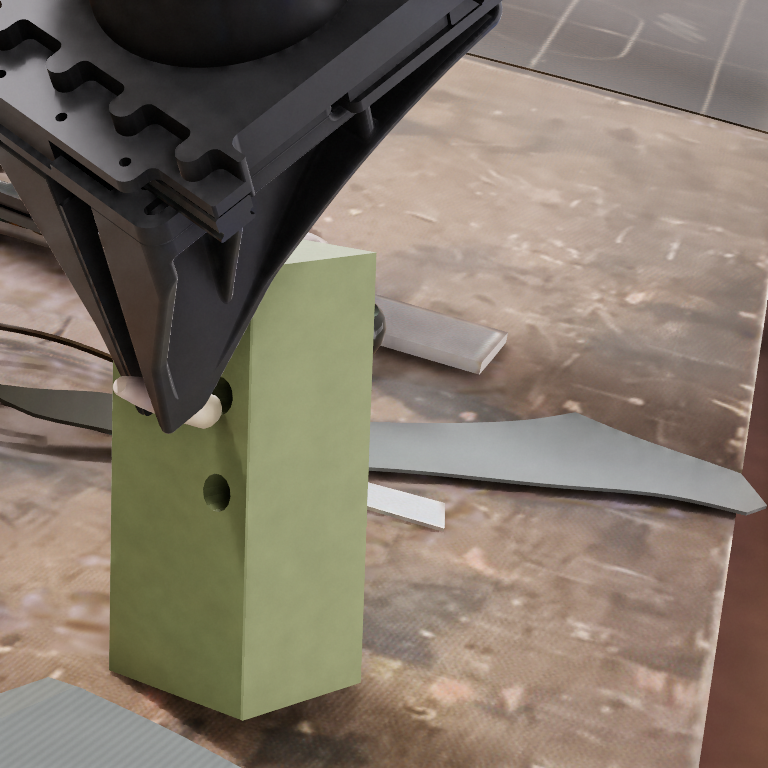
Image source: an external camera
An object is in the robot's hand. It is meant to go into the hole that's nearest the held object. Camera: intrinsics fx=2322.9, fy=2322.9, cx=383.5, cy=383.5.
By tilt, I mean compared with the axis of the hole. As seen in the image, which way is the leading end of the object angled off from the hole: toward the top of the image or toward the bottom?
bottom
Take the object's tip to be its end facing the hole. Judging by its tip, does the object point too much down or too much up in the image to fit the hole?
down
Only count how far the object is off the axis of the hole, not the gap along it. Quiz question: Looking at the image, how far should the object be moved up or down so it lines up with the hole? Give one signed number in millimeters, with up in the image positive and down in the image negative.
+3.5 mm
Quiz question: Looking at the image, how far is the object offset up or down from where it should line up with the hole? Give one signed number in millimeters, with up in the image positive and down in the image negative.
-3.5 mm
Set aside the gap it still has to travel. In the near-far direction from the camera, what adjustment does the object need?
Move it nearer the camera.
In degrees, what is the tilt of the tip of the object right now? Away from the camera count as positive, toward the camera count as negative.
+13°
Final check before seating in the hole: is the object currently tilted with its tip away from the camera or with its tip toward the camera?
It is tilted with its tip 13° away from the camera.
